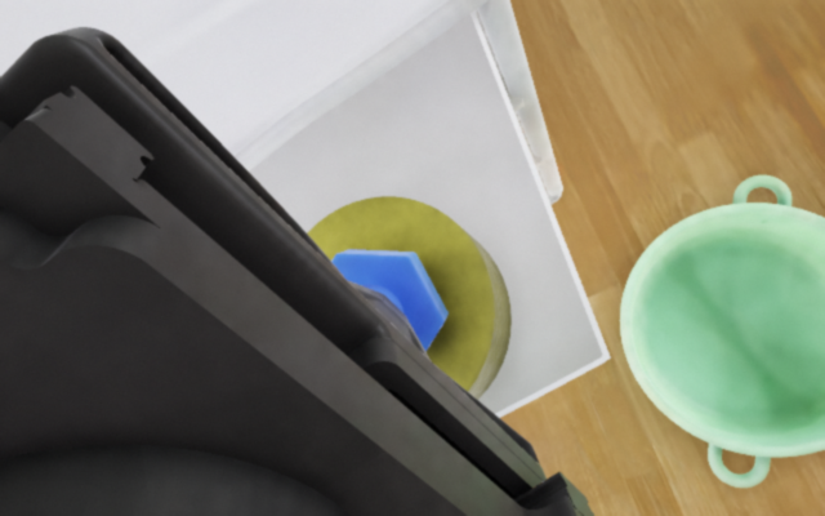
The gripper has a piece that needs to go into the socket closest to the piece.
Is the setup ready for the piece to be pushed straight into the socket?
Not yet. Tilt the piece's rear end 14° up in the image and 13° away from the camera, pivoting on its leading end. Move the piece 5.9 mm away from the camera. Then guide it straight in.

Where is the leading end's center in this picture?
(380, 309)

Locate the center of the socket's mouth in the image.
(375, 312)

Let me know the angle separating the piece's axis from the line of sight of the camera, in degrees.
18°

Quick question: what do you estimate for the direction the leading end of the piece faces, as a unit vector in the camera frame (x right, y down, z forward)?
[0.17, -0.11, 0.98]

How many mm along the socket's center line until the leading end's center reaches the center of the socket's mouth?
9.1 mm

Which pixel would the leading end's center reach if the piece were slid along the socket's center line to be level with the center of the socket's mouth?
(390, 311)
